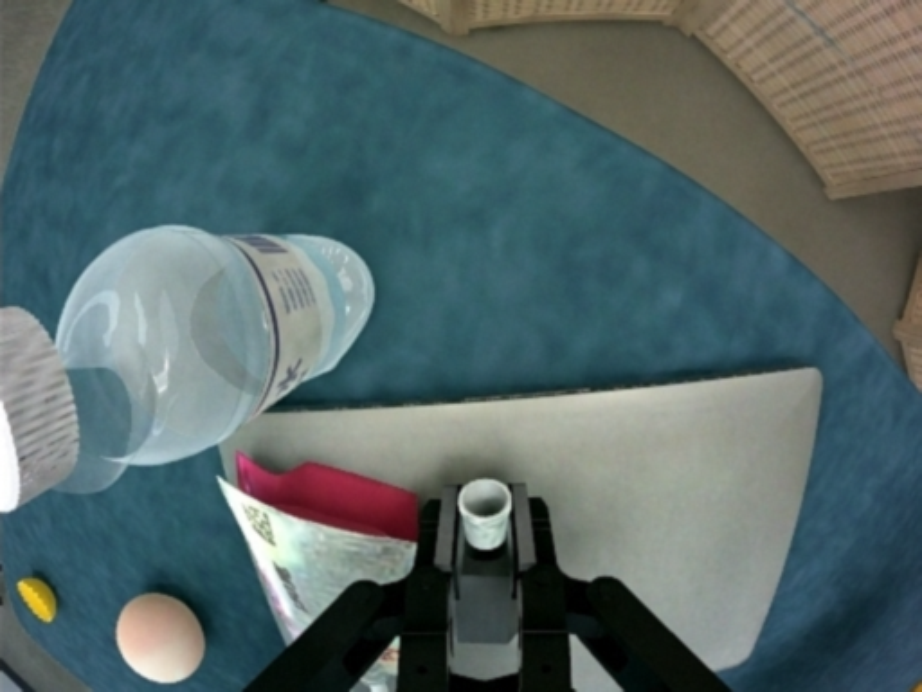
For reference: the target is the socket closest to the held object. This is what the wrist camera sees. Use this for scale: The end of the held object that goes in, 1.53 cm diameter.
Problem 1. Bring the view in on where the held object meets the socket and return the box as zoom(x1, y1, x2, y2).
zoom(420, 440, 610, 630)
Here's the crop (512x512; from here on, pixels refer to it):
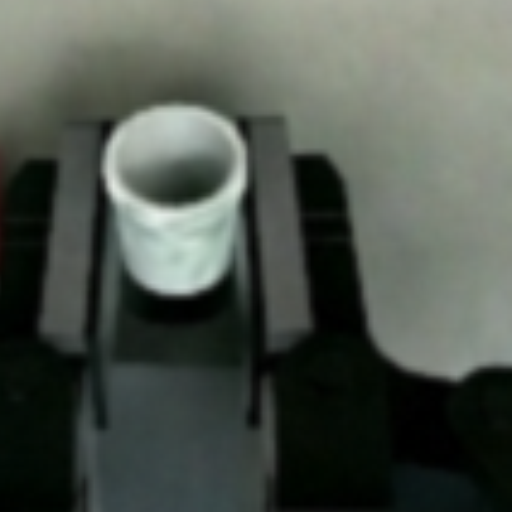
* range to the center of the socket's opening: 17.8 cm
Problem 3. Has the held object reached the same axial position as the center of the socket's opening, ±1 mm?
no
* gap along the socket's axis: 10 mm
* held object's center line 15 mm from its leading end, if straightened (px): (177, 160)
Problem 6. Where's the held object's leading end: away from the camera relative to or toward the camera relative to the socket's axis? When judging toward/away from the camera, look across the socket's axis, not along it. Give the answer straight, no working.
toward
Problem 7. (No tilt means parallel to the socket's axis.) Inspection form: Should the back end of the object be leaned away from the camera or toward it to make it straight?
The back end should be leaned 22° away from the camera.
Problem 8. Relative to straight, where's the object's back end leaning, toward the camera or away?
It's leaning toward the camera.
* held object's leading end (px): (178, 254)
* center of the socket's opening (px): (176, 290)
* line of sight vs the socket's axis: 53°
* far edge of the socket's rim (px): (176, 256)
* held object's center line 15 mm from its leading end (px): (176, 190)
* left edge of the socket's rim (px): (116, 290)
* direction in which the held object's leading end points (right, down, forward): [0.06, 0.83, 0.55]
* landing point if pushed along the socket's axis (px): (178, 313)
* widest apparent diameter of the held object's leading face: 109 px
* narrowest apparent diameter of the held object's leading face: 89 px
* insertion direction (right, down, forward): [0.03, 0.98, 0.20]
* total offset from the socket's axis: 5 mm
